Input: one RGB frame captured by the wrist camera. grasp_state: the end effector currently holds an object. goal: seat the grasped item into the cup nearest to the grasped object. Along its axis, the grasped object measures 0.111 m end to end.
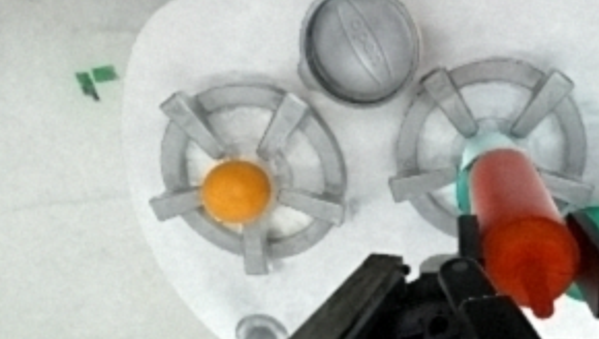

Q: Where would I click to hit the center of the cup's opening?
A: (499, 192)
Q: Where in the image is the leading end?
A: (502, 180)
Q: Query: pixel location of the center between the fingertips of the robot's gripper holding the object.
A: (519, 236)
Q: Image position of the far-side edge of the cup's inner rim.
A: (510, 229)
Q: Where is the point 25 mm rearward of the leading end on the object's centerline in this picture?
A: (508, 198)
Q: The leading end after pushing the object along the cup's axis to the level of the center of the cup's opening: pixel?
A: (499, 171)
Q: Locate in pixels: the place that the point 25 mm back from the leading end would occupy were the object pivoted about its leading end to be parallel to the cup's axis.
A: (507, 198)
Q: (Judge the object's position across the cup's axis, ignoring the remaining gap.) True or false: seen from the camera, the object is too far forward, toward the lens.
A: True
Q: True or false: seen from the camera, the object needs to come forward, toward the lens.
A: False
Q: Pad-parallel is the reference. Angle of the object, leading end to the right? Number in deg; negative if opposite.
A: +1.6
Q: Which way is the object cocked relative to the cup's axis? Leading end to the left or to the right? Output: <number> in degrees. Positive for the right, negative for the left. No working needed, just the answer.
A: 0.0
